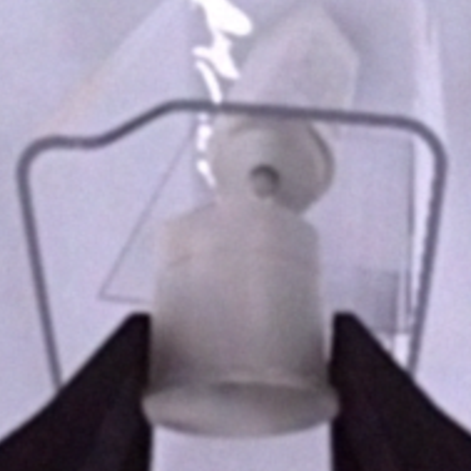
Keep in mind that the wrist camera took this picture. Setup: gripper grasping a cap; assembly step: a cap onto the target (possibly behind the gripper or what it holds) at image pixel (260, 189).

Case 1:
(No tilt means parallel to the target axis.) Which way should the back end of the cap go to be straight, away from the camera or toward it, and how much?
Toward the camera, 25.0 degrees.
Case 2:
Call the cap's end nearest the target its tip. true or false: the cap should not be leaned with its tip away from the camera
false
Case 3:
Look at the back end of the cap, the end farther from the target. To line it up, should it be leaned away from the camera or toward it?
Toward it
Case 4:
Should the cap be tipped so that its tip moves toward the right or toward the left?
Its tip should move toward the right.
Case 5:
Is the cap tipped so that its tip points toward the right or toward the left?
Its tip points toward the left.
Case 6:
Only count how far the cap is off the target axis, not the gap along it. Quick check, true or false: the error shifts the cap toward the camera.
True
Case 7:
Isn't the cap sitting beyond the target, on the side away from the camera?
No
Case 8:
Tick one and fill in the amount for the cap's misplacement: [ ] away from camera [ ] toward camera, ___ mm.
Toward camera, 3.2 mm
